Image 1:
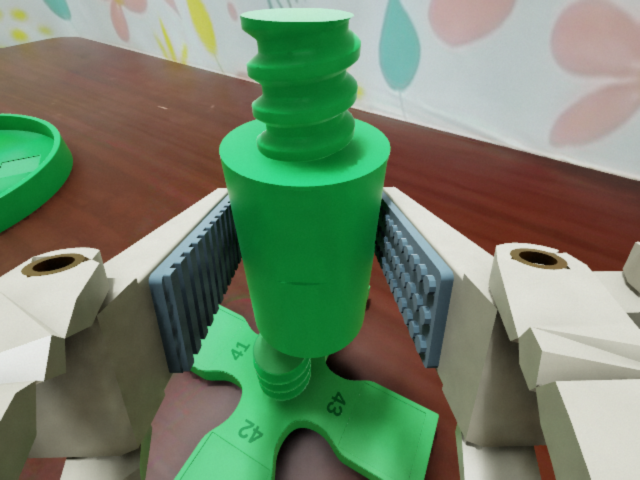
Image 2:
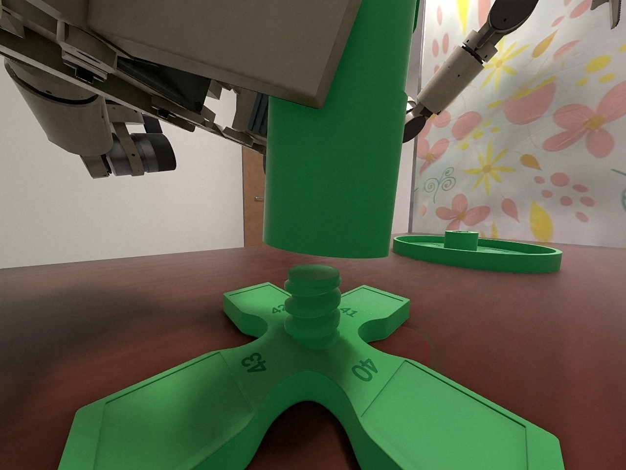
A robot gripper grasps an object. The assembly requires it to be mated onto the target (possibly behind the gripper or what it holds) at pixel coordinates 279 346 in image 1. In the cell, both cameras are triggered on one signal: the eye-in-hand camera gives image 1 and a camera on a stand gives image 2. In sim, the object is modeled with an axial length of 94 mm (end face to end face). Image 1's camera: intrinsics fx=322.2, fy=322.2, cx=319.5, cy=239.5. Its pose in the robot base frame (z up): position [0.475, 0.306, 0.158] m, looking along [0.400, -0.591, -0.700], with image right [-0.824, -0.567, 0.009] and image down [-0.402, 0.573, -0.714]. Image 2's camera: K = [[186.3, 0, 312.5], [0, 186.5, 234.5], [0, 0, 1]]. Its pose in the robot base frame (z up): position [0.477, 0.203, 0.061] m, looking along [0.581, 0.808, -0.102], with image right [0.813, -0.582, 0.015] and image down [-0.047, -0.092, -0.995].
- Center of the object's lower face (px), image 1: (309,307)
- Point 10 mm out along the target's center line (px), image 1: (277,334)
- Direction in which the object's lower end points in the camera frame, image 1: [0.00, 0.76, 0.66]
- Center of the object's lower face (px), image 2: (328,242)
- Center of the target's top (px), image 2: (313,271)
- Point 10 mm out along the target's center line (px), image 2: (314,247)
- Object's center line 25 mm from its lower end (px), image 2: (334,164)
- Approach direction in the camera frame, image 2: [-0.02, 0.99, 0.10]
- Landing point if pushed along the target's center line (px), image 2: (327,283)
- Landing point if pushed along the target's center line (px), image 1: (310,326)
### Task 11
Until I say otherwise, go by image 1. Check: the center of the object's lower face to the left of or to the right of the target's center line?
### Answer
Right
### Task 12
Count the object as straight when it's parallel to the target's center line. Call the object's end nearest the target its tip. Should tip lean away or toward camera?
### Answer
away
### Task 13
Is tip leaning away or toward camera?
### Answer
toward
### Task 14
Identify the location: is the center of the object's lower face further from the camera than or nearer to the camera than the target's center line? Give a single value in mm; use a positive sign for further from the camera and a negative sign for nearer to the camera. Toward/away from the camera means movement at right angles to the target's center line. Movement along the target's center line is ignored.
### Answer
+7.4
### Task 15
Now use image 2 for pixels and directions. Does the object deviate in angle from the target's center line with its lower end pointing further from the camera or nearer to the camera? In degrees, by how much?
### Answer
1° further
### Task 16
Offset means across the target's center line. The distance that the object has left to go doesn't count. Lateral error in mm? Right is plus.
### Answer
5.1 mm
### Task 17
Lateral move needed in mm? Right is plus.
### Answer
-5.1 mm
